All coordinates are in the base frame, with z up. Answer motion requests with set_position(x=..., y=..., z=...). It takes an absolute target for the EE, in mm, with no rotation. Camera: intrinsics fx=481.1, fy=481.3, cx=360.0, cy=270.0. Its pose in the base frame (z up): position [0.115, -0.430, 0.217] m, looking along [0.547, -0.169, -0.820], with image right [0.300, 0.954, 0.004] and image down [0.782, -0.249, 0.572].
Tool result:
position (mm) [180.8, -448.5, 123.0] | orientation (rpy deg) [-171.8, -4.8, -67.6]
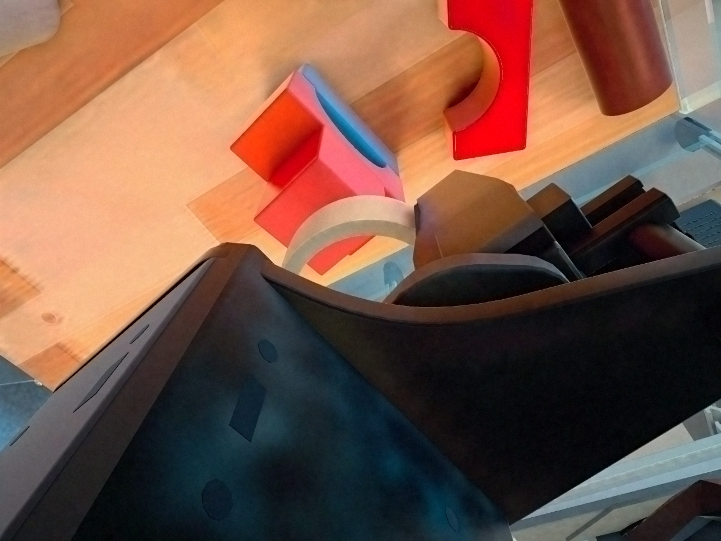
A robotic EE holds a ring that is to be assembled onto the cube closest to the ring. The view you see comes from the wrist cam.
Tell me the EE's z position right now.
123.0

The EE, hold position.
set_position(x=180.8, y=-448.5, z=123.0)
